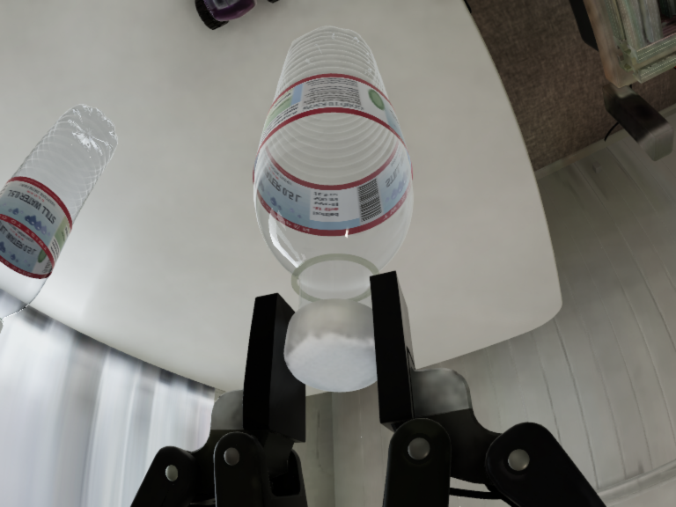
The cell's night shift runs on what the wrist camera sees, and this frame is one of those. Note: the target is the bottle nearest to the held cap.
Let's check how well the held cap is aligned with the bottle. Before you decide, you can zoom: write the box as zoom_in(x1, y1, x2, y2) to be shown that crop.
zoom_in(260, 260, 410, 410)
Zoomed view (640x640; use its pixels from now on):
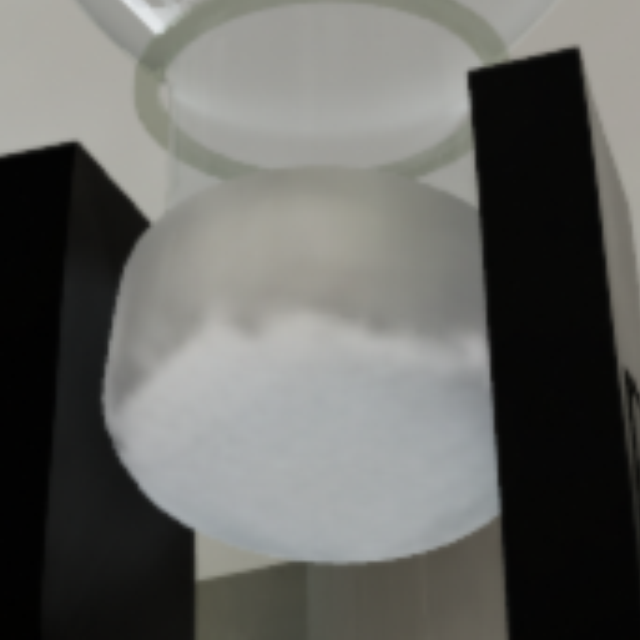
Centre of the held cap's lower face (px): (332, 315)
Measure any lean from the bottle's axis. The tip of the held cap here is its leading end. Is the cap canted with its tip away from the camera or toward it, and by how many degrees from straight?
Tip away from the camera, 16°
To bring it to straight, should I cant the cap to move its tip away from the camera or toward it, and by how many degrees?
Tip toward the camera, 16°
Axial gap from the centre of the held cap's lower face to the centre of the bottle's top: 7.2 mm
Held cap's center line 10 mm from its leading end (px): (323, 435)
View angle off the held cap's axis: 49°
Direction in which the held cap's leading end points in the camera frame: [0.05, -0.58, 0.82]
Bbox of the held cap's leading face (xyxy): [122, 159, 546, 442]
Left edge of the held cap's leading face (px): (122, 308)
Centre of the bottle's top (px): (328, 221)
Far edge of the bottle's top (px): (331, 293)
